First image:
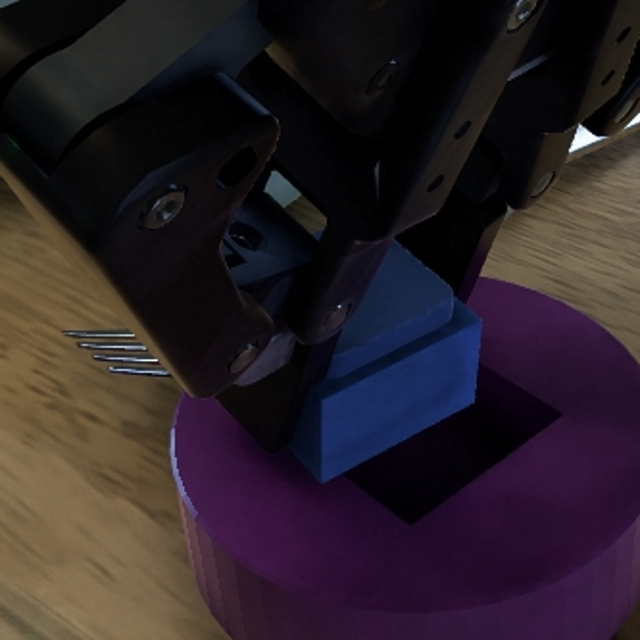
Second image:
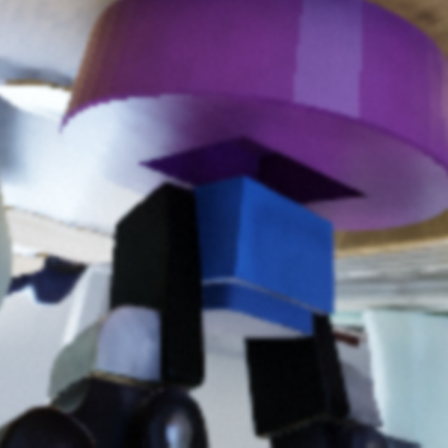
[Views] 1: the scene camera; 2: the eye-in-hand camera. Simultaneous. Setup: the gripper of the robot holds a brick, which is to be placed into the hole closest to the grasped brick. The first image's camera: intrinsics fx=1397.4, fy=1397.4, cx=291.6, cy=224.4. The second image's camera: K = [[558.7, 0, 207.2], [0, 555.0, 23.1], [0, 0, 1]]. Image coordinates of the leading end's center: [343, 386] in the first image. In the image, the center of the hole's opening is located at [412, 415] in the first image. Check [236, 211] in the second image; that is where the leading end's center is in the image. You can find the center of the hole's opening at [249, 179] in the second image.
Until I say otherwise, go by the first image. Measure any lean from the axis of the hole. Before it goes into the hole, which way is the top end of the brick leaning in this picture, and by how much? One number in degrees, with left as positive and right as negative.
-4°
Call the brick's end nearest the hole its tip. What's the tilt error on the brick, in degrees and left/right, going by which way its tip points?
4° left
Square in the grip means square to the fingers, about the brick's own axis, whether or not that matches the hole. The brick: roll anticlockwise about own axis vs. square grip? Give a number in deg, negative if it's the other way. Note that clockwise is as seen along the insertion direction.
-9
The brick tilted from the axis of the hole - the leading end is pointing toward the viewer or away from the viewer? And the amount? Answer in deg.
Away, 4 deg
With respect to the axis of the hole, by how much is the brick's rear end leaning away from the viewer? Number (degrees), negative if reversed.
-4
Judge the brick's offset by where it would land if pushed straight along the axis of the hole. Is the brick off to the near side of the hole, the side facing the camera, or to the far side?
far
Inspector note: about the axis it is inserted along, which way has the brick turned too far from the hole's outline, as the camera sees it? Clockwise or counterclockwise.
clockwise
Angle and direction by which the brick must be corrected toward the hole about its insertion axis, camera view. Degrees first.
6° counterclockwise
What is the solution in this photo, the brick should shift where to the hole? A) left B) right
B
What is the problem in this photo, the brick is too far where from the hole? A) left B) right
A
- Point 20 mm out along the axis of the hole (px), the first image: [408, 324]
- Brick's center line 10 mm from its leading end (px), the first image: [343, 343]
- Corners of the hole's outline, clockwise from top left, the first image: [264, 416], [413, 321], [563, 414], [411, 527]
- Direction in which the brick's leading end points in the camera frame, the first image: [0.02, 0.78, 0.63]
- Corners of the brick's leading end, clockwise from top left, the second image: [139, 199], [244, 174], [335, 222], [231, 238]
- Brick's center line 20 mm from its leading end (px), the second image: [228, 305]
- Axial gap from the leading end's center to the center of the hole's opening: 4 mm
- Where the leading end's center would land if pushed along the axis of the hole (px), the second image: [239, 192]
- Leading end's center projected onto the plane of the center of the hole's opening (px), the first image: [345, 404]
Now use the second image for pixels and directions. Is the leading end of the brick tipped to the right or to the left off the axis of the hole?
Left
